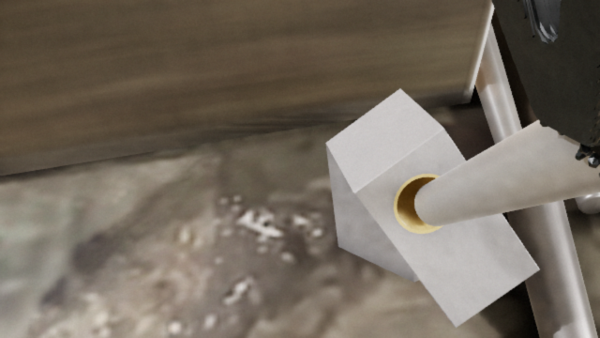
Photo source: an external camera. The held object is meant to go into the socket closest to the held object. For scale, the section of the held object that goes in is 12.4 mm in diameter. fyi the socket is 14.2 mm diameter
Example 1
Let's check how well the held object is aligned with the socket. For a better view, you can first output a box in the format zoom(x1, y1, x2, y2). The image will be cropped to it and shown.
zoom(330, 60, 570, 300)
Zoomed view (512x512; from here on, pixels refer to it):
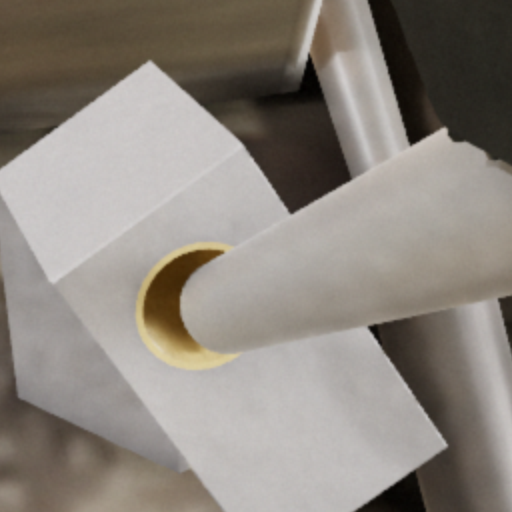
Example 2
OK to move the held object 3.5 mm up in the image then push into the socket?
No. That move goes the wrong way. Tilt the held object's back end 2.8° left and 27.9° down in the image, pivoting on its leading end. Move the held object 3.5 mm down in the image. Then push it straight in.
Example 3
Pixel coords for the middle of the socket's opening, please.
(202, 306)
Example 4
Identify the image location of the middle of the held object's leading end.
(222, 308)
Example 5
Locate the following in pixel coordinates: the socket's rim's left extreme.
(142, 309)
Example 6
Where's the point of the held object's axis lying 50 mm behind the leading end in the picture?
(419, 233)
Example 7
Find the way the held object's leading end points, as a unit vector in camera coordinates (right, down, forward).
[-0.16, 0.17, 0.97]
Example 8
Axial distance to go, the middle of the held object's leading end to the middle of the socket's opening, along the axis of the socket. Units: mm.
9.5 mm
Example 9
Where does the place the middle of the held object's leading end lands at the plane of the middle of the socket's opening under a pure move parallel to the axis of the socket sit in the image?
(198, 278)
